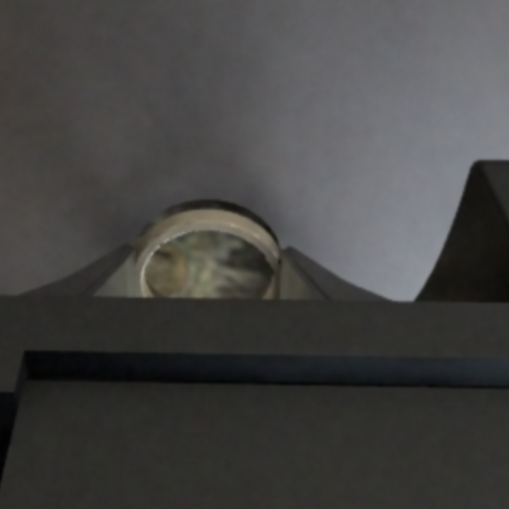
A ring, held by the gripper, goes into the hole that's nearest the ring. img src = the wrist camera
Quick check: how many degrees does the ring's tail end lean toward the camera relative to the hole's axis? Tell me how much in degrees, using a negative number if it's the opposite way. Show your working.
If it were straight, the ring would be seen about 46° from end-on
It's seen about 45° from end-on
Its tail end leans 46 - 45 = 1° toward the camera, so its leading end points away from the camera
=> 1
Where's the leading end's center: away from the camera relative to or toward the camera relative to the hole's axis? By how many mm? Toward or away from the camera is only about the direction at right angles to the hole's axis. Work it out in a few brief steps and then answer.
Leading end at (208, 270), hole at (207, 259)
Gap along the axis ≈ 4.8 mm
Pushed straight in, it lands at (208, 251)
Its miss has a component of 7.8 px toward the camera
Scale that way ≈ 3.85 px/mm
Offset = 7.8 / 3.85 = 2.0 mm
=> 2.0 mm toward
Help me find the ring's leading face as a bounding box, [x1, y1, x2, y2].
[132, 208, 284, 329]
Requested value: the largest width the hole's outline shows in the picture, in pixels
147
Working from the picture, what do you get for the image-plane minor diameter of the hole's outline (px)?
116
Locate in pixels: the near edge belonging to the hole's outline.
(208, 198)
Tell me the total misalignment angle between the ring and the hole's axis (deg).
0
